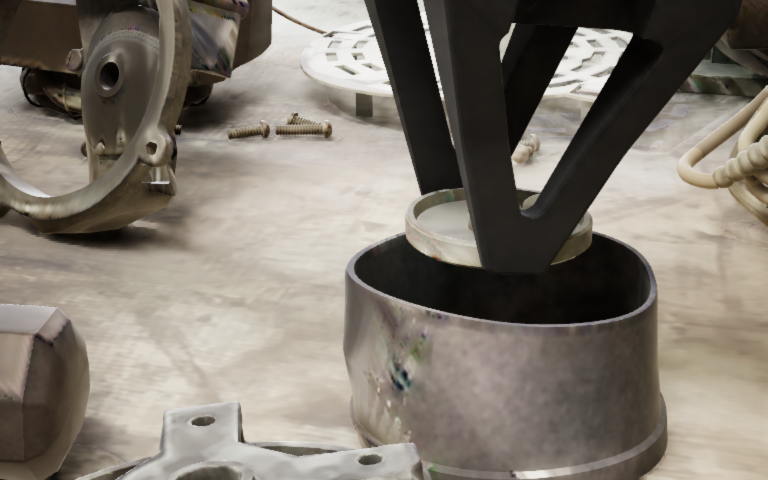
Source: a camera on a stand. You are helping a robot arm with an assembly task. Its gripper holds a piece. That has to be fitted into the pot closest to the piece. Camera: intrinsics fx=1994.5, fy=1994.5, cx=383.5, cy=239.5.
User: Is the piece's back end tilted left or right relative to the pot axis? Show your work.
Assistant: Lower end at (495,238)
10 mm back along its center line: (497,197)
If it were straight, that would be at (498,198)
The difference has a component of 1.5 px left
At about 4.32 px/mm, that's 1.5 / 4.32 = 0.3 mm
Its back end leans asin(0.3 / 10) = 2° that way, so its lower end points right
So: left
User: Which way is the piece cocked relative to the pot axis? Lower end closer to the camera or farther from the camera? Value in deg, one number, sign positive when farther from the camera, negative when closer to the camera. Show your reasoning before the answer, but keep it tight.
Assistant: Lower end at (495,238)
10 mm back along its center line: (497,197)
If it were straight, that would be at (498,198)
The difference has a component of 0.1 px farther from the camera
At about 1.36 px/mm, that's 0.1 / 1.36 = 0.1 mm
Its back end leans asin(0.1 / 10) = 1° that way, so its lower end points closer to the camera
So: -1
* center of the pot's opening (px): (505,268)
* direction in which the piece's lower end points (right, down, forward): [-0.01, 0.94, 0.33]
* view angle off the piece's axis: 71 degrees
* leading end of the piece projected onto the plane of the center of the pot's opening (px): (493,268)
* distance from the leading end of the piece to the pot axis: 2.9 mm
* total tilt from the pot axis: 2 degrees
